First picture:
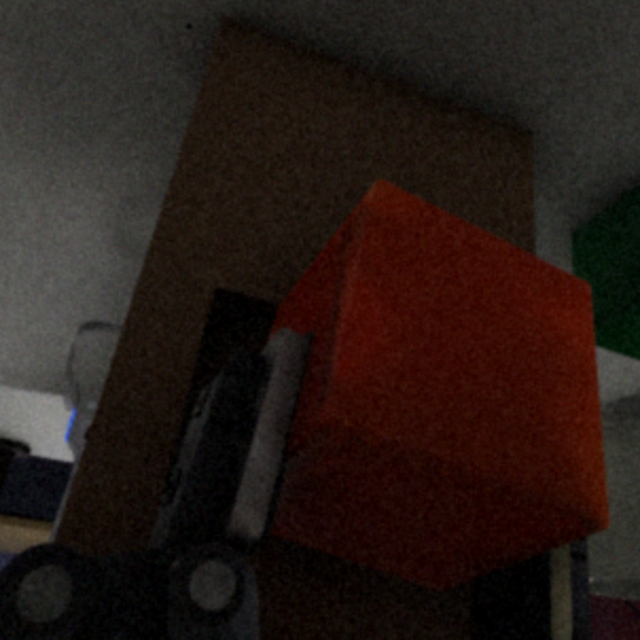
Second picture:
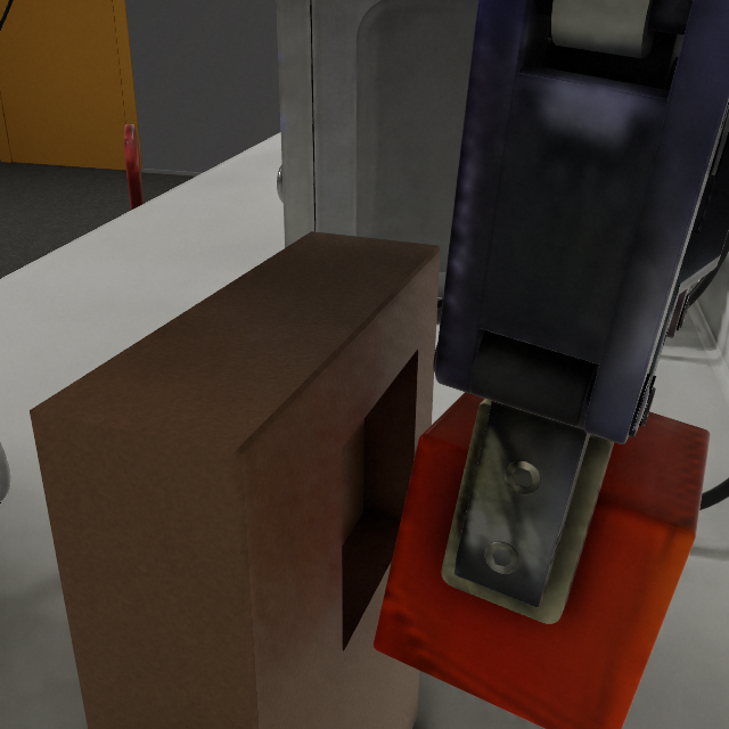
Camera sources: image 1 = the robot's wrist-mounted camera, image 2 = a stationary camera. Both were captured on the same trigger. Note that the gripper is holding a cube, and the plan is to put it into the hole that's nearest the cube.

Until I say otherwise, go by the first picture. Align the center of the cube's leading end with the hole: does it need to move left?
yes
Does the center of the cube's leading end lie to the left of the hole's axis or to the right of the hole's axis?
right
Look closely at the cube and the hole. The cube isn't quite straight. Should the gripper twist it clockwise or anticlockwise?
anticlockwise
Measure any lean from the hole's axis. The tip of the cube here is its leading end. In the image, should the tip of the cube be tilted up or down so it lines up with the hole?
up
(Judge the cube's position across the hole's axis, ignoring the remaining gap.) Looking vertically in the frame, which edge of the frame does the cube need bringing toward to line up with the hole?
The top edge
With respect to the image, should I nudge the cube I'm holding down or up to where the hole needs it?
up
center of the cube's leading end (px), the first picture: (354, 440)
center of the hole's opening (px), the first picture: (299, 413)
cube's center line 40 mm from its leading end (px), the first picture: (456, 360)
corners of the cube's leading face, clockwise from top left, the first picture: (277, 305), (456, 382), (441, 593), (215, 518)
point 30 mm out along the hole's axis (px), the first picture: (341, 371)
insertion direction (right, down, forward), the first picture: [-0.36, 0.46, 0.81]
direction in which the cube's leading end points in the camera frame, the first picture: [-0.46, 0.53, 0.71]
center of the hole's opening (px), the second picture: (382, 492)
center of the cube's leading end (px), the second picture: (436, 495)
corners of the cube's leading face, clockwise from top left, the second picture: (417, 434), (494, 360), (449, 539), (370, 650)
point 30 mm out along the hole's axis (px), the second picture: (507, 518)
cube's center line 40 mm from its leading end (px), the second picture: (619, 566)
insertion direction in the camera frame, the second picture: [-0.94, -0.15, 0.31]
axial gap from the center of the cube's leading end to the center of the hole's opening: 15.4 mm
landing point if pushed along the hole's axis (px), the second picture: (369, 481)
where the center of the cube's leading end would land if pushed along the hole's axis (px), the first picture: (331, 456)
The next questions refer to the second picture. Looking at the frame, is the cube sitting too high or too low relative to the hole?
Too high
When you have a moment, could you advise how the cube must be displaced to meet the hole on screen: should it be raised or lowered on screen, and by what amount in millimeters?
Lowered, 1.7 mm
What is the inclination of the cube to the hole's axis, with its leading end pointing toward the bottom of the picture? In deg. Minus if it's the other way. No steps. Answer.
-9
